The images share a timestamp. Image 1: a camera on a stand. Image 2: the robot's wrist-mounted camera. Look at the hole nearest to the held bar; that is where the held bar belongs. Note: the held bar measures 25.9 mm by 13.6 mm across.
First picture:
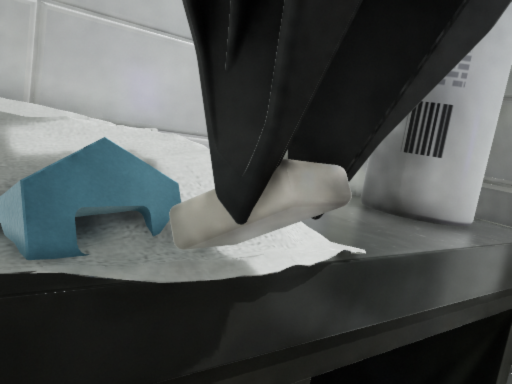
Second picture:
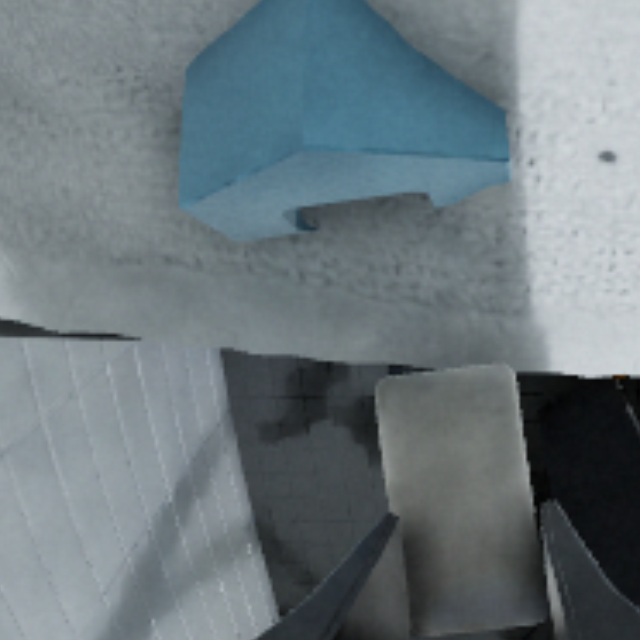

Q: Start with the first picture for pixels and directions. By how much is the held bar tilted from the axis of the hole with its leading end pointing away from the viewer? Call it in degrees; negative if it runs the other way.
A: -1
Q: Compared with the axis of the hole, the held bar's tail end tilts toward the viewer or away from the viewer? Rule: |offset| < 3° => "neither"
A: neither
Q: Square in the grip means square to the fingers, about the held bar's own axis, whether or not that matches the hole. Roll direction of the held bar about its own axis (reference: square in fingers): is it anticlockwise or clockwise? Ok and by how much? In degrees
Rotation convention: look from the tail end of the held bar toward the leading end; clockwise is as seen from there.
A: 0°
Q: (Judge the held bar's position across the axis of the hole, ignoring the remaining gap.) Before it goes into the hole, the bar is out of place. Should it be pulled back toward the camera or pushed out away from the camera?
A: Pulled back
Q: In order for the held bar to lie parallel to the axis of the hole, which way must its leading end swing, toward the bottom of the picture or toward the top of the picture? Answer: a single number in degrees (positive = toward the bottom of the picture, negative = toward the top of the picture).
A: -2
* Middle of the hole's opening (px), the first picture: (116, 228)
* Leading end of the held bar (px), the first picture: (201, 227)
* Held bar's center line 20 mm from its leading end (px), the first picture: (244, 210)
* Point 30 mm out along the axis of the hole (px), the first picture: (164, 209)
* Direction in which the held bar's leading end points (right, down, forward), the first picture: [-0.69, 0.29, 0.66]
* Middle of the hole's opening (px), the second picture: (359, 212)
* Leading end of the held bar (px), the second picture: (444, 371)
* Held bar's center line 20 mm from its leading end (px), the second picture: (459, 479)
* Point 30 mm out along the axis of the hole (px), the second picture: (372, 375)
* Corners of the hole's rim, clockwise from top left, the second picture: (274, 211), (426, 189), (438, 214), (301, 232)
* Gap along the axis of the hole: 30 mm
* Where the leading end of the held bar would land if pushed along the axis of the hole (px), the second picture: (428, 212)
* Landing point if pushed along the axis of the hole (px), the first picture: (150, 243)
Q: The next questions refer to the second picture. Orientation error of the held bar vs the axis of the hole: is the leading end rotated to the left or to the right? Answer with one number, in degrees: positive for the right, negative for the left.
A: 0
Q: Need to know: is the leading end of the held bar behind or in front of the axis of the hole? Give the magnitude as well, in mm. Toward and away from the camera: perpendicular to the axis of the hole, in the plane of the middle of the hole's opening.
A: Behind, 4 mm
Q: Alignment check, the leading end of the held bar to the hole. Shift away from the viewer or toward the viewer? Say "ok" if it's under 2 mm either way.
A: Toward
